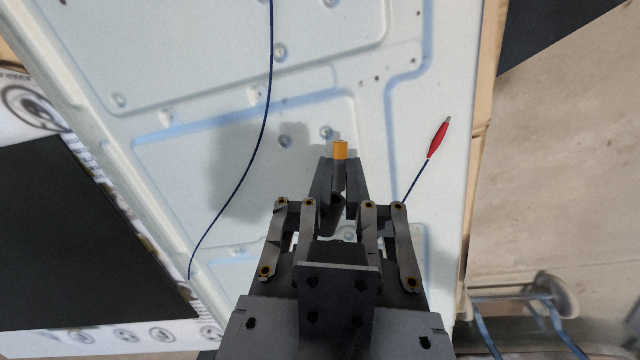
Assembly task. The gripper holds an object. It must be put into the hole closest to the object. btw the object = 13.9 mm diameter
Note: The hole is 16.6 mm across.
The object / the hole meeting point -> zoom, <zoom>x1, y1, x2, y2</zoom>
<zoom>300, 120, 400, 220</zoom>
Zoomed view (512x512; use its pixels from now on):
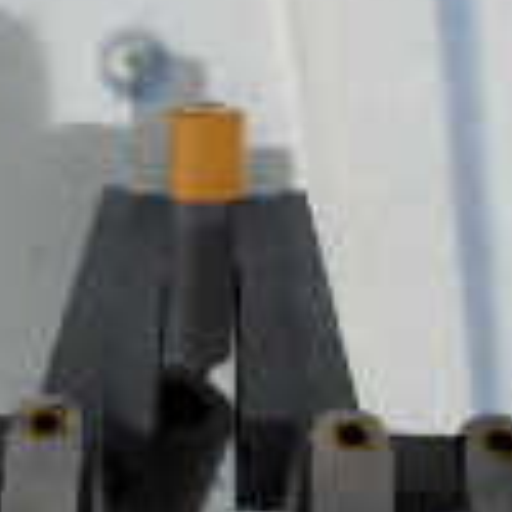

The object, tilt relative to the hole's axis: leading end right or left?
Right

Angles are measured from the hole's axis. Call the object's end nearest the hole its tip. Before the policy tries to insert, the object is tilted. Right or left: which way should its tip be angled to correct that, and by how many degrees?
Left, 16 degrees

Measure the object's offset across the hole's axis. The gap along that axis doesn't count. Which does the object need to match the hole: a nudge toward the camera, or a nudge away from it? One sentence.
It needs a nudge toward the camera.

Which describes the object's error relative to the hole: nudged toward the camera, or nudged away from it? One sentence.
It's nudged away from the camera.

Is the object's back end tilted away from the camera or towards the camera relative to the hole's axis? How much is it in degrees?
4° away

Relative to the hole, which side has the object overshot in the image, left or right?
Right

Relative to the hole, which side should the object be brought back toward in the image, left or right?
Left
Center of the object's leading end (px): (197, 358)
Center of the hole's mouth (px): (170, 399)
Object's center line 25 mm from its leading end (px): (202, 236)
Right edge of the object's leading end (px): (233, 361)
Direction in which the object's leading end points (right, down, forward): [-0.01, 0.95, 0.32]
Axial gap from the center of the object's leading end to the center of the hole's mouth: 4.6 mm
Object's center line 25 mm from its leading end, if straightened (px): (237, 246)
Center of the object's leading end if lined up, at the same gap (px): (177, 379)
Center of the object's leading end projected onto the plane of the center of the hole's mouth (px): (190, 377)
